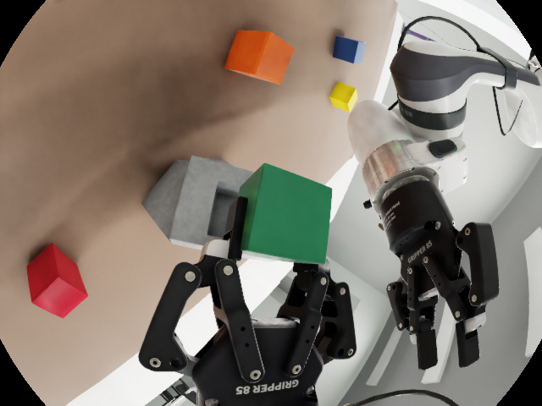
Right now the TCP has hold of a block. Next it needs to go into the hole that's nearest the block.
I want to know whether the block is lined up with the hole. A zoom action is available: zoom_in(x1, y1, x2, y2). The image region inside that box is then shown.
zoom_in(180, 150, 340, 310)
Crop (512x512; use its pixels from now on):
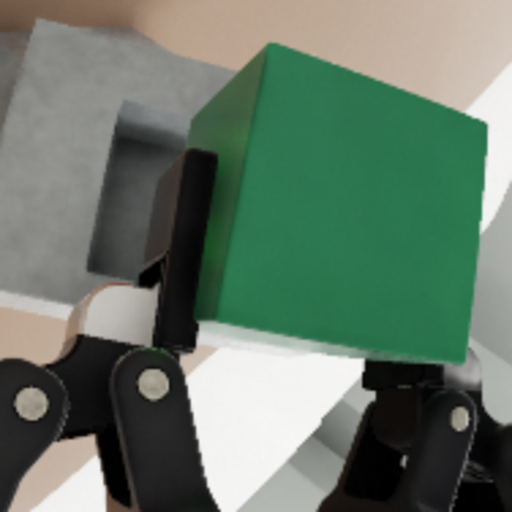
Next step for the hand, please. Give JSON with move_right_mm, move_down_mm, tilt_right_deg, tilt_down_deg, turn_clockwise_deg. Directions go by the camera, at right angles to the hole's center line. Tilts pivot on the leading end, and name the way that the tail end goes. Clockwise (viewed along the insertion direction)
{"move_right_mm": -11.3, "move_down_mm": -16.5, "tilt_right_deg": -2, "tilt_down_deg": -6, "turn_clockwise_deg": -2}
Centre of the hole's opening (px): (192, 201)
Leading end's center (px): (267, 240)
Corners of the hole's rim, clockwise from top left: (121, 99), (285, 141), (267, 306), (85, 271)
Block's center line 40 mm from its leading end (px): (351, 215)
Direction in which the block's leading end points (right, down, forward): [-0.41, 0.21, 0.89]
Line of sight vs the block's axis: 23 degrees
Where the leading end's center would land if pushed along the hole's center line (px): (229, 263)
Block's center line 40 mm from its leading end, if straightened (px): (344, 192)
